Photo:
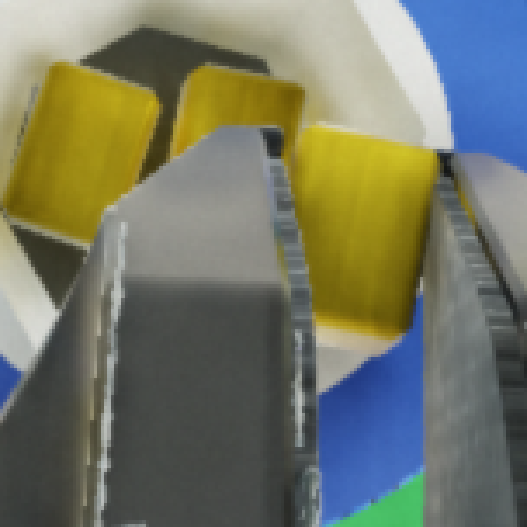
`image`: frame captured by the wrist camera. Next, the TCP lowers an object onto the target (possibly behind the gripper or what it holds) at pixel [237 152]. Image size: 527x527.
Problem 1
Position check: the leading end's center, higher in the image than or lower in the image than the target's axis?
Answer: lower
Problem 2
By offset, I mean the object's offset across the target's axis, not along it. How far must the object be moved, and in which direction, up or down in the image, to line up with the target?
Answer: 7.3 mm up
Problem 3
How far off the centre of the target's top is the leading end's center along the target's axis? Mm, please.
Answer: Hard to tell from nearly end-on: about 10 to 24 mm. A look from the side would settle it.
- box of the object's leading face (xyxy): [254, 147, 428, 362]
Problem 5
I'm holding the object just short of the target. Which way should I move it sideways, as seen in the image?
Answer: Left.
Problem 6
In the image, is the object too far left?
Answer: No
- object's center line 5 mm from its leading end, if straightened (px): x=356, y=249
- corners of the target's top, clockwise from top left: x=192, y=57, x=313, y=80, x=284, y=247, x=161, y=224
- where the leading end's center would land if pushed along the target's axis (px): x=305, y=264
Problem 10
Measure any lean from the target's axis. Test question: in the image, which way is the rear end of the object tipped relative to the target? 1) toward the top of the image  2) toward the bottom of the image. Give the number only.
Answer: 1
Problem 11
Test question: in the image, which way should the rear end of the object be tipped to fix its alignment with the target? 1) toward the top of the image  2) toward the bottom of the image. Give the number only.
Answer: 2
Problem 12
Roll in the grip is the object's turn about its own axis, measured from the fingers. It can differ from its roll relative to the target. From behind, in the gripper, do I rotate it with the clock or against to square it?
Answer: against
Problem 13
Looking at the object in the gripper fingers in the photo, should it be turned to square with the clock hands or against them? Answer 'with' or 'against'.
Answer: against
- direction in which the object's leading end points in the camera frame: [-0.02, 0.23, 0.97]
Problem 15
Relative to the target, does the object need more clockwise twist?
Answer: No.
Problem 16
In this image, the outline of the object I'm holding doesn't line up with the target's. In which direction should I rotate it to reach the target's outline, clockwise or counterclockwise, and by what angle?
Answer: Counterclockwise, 2°.
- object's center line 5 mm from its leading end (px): x=350, y=237
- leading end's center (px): x=342, y=253
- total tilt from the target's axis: 9°
